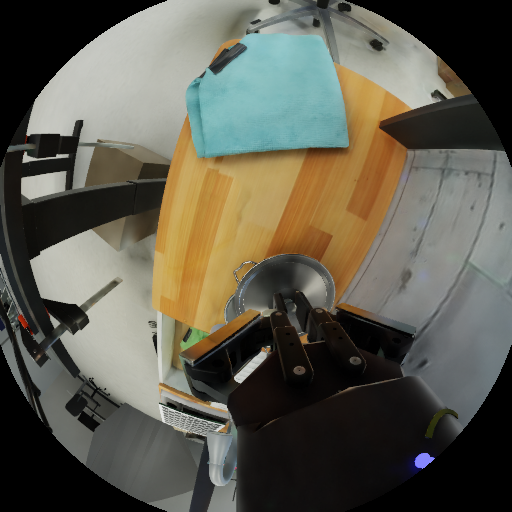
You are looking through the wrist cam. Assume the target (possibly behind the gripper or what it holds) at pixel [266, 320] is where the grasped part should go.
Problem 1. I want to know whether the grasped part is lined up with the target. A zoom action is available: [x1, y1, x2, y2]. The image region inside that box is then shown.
[180, 180, 450, 450]
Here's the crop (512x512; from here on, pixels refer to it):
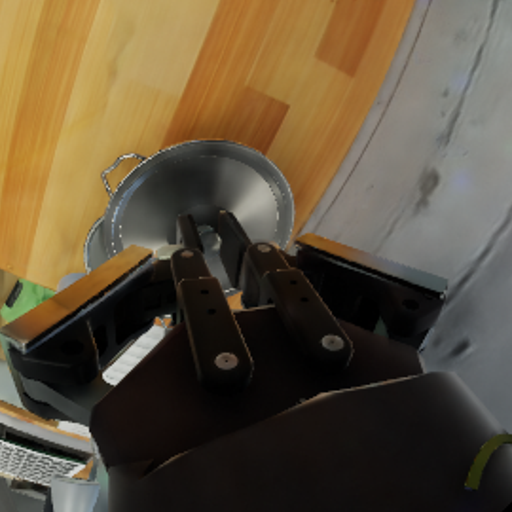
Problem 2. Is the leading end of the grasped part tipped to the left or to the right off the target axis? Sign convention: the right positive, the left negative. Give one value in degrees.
-7.7
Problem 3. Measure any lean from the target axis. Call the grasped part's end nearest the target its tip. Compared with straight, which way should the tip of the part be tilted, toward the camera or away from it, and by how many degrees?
Toward the camera, 2.9°
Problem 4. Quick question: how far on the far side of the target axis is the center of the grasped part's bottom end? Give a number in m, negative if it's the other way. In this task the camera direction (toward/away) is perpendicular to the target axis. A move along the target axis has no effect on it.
-0.0368
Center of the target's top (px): (163, 267)
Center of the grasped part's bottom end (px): (201, 230)
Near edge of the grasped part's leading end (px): (205, 137)
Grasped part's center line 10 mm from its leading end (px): (205, 242)
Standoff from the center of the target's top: 0.0126 m
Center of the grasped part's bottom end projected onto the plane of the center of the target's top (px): (200, 217)
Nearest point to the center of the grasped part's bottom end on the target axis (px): (162, 281)
